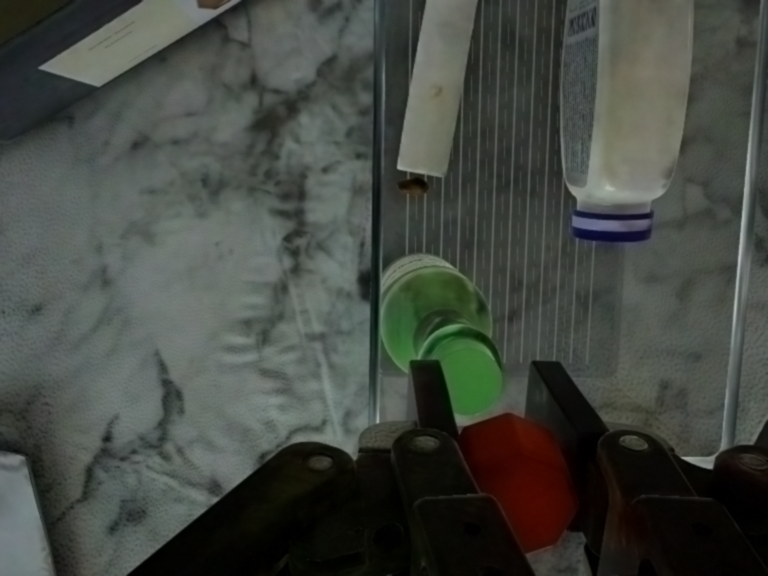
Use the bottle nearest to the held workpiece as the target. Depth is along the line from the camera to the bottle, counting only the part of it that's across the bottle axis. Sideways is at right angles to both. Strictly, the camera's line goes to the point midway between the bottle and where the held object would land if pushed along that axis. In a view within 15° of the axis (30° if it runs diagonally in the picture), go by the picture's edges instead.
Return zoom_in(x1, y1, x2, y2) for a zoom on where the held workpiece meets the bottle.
zoom_in(320, 180, 700, 560)
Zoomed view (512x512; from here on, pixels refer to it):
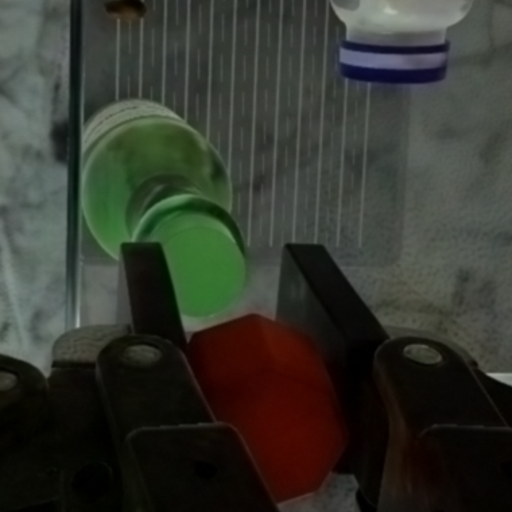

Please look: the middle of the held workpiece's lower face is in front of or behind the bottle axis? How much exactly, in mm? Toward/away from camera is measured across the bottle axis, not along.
in front, 7.0 mm

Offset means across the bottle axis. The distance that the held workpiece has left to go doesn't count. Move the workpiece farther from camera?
Yes

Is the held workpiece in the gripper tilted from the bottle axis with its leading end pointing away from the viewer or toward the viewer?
toward

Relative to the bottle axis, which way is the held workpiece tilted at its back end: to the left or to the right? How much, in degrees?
left, 5.2 deg
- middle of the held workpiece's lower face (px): [247, 386]
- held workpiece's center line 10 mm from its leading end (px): [261, 427]
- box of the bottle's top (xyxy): [153, 227, 245, 318]
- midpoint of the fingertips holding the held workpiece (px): [216, 293]
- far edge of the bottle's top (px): [220, 312]
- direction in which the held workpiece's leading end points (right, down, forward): [-0.03, -0.33, 0.94]
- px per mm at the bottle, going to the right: 4.3
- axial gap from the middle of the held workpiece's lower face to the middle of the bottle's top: 78.4 mm
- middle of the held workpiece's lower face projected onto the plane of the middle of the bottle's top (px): [177, 251]
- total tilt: 10.6 deg
